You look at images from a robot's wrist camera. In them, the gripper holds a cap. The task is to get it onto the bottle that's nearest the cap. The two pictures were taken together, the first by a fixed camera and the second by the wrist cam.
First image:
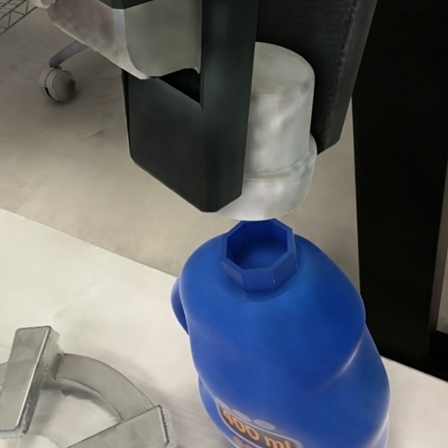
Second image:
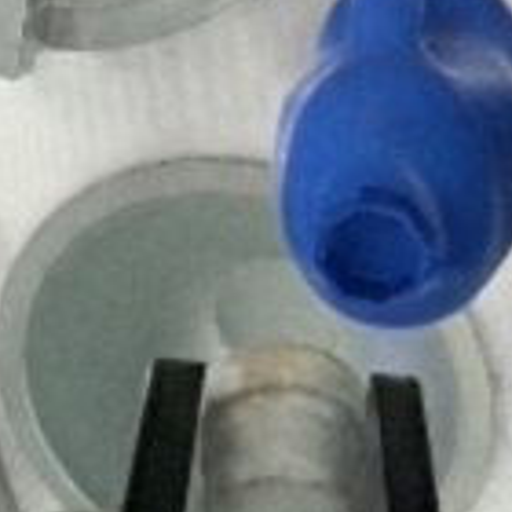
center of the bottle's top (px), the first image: (256, 243)
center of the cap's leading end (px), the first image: (246, 179)
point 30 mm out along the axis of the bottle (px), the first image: (233, 153)
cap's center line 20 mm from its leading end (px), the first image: (254, 85)
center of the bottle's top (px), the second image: (371, 258)
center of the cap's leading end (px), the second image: (281, 406)
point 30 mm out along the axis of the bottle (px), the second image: (338, 342)
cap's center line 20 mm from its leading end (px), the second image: (278, 508)
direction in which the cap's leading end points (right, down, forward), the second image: [0.07, -0.70, 0.71]
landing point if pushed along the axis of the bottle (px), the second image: (325, 306)
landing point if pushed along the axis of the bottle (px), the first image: (270, 280)
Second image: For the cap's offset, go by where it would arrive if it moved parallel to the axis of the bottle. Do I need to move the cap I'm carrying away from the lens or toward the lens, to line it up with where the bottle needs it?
I need to move it toward the lens.
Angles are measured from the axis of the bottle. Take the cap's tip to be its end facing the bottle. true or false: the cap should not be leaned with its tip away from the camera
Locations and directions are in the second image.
false
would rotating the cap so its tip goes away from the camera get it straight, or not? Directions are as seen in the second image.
yes
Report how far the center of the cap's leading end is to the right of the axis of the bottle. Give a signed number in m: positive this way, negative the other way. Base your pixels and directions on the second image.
-0.0039
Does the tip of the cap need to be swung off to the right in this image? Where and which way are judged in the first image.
Yes.
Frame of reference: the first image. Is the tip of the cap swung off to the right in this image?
No.
